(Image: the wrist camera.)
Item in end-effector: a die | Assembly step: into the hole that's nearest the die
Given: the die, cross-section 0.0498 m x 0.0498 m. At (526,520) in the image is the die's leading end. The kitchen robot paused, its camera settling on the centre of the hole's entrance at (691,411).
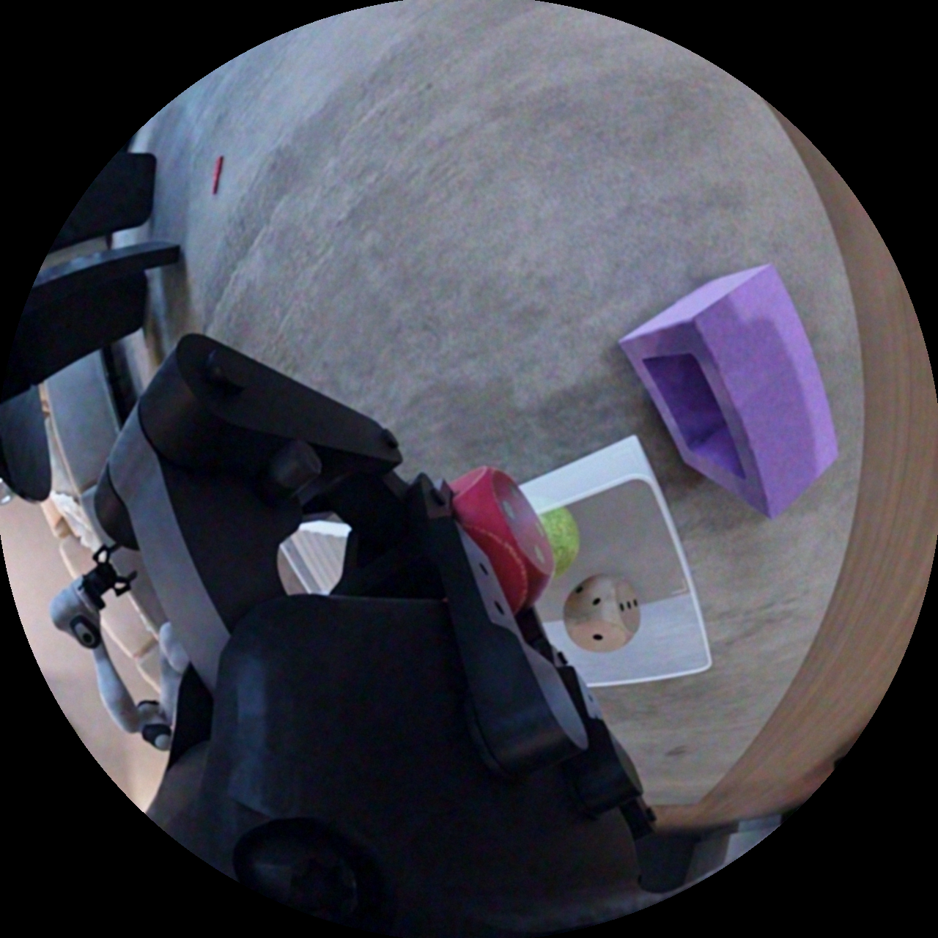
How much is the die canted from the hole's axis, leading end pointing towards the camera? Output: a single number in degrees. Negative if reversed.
1.3

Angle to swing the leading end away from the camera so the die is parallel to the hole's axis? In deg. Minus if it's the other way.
1.3

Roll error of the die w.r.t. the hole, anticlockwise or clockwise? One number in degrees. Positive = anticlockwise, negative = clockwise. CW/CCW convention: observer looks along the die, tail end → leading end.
1.5

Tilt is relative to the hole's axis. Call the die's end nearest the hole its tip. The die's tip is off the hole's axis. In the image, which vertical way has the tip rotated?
Down

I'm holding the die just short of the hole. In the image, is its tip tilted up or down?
Down

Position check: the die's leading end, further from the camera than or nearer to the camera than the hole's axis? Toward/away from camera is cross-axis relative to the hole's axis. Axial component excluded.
Nearer

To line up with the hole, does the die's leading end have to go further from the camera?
Yes

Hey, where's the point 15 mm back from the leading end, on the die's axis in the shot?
(493,538)

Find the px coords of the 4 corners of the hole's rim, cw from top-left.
(640,358), (693,352), (747,481), (688,449)

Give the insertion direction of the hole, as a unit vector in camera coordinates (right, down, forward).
[0.79, -0.54, -0.29]

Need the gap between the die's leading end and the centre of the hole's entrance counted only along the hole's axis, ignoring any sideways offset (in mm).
83

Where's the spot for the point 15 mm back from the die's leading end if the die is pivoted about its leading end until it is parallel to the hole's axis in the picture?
(494,539)

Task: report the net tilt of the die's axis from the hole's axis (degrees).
2.1

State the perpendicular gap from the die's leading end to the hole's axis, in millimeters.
17
